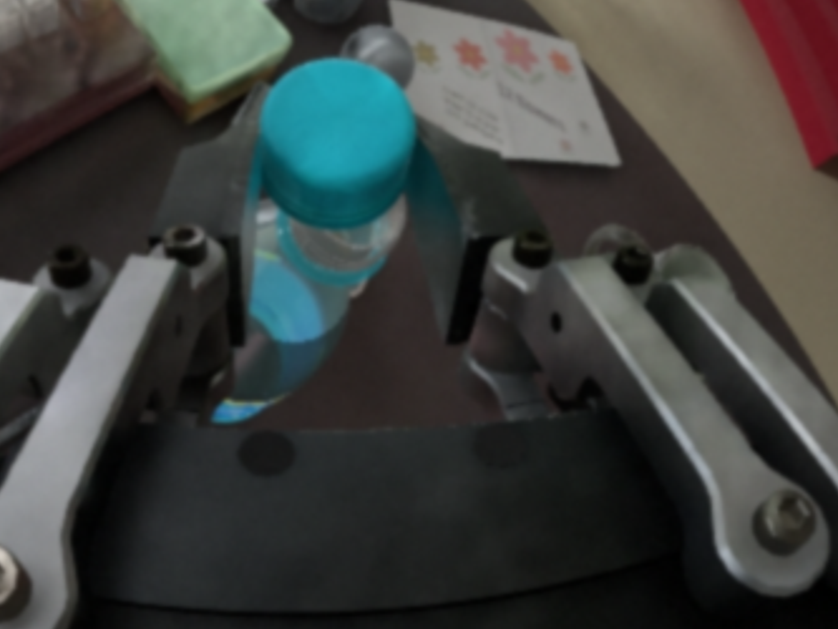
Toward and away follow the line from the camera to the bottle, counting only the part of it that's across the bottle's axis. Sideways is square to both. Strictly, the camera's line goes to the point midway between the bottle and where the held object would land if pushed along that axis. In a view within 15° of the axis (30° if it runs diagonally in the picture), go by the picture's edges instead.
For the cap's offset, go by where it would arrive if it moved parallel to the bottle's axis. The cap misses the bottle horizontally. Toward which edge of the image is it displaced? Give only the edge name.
left

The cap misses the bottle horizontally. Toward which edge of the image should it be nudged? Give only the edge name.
right

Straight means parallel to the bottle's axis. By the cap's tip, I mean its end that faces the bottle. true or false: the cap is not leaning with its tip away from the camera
false

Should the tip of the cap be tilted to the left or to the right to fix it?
The tip should be tilted to the left.
